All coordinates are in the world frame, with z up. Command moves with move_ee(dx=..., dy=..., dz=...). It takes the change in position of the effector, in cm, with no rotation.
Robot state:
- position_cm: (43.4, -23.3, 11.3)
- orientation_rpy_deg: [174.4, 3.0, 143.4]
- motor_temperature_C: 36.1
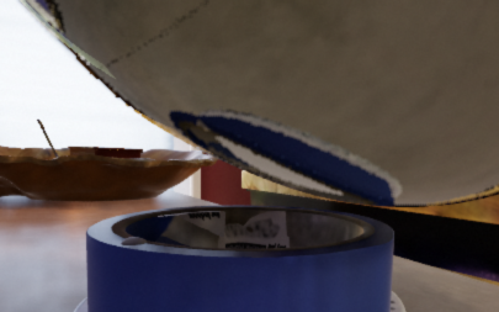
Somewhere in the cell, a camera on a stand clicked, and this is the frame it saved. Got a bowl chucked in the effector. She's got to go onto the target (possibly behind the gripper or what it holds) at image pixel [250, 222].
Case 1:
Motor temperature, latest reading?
36.1 C
